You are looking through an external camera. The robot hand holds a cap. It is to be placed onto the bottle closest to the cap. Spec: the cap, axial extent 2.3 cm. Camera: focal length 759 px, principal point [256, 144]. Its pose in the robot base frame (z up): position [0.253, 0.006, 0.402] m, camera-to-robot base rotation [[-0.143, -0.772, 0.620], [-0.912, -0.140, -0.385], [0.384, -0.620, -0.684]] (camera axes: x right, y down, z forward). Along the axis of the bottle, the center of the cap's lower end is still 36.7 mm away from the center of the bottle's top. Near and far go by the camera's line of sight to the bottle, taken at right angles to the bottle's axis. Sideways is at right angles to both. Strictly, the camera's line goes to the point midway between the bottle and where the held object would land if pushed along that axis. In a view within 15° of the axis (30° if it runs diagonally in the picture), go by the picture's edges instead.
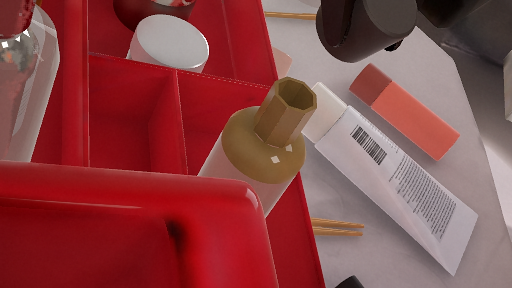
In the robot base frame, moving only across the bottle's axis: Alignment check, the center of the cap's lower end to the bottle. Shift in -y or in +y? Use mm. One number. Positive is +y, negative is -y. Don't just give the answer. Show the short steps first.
Move right ≈ -1.6 mm, along [-0.54, -0.84, 0.00]
Move away from the camera ≈ 6.8 mm, along [0.84, -0.54, 0.00]
y: -1.6 × -0.84 + 6.8 × -0.54 = -2.3 mm
Final answer: -2.3
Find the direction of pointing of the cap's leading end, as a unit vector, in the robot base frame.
[0.40, 0.13, -0.91]
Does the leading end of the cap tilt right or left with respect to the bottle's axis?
Left
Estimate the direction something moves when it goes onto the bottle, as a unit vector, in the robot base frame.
[0.00, 0.00, -1.00]
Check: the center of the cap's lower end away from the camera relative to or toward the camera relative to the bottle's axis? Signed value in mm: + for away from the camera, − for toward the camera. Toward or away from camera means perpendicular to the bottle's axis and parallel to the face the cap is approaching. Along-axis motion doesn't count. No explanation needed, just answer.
-6.8
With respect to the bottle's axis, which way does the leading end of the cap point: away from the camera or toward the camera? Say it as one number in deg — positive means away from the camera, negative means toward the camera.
+16
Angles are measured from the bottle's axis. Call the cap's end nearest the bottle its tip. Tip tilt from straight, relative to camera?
16° away from the camera.
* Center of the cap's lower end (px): [342, 31]
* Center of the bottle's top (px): [296, 94]
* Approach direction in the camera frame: [-0.38, 0.62, 0.68]
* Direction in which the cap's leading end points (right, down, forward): [-0.52, 0.24, 0.82]
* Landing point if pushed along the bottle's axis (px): [293, 107]
